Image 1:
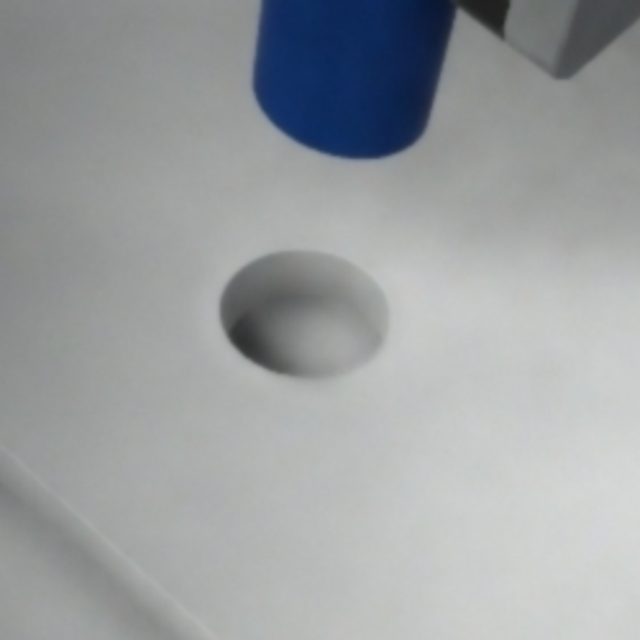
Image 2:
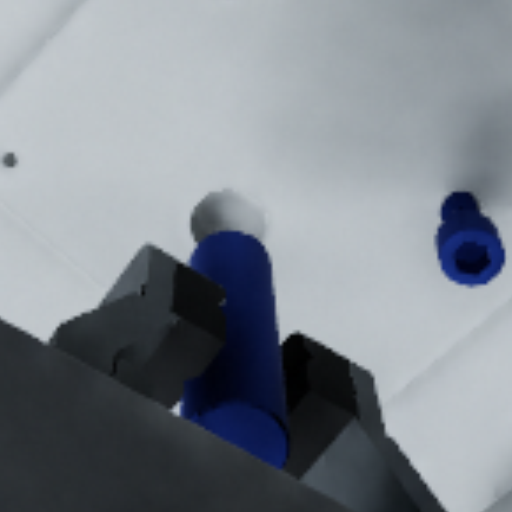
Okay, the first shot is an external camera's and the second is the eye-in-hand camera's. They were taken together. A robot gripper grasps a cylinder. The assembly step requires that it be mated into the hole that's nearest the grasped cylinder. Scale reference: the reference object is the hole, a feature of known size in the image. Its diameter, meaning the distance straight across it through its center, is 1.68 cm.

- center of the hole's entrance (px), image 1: x=306, y=311
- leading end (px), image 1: x=342, y=98
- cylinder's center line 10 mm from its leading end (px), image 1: x=357, y=15
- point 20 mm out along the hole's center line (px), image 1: x=305, y=175
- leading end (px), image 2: x=229, y=266
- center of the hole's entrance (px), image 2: x=228, y=226
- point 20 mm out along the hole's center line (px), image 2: x=218, y=274
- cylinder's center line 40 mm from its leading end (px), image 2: x=233, y=407
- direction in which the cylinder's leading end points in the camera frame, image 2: [-0.05, -0.30, 0.95]
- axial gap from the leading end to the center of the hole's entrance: 26 mm
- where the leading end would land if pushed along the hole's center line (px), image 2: x=241, y=205
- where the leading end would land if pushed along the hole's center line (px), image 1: x=338, y=277

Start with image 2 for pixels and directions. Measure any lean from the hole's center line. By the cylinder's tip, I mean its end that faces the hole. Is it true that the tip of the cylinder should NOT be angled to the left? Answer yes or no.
yes

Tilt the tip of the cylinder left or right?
Right

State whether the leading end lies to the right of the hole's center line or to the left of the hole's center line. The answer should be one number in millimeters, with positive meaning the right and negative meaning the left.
2

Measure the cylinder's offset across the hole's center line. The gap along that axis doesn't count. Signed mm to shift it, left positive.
2 mm

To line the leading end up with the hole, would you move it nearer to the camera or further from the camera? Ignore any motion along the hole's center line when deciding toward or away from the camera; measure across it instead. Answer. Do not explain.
further

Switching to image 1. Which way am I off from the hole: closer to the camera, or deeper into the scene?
Deeper into the scene.

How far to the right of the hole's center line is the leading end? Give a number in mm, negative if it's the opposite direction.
3

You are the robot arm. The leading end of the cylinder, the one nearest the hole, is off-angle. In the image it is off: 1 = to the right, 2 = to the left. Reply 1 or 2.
2
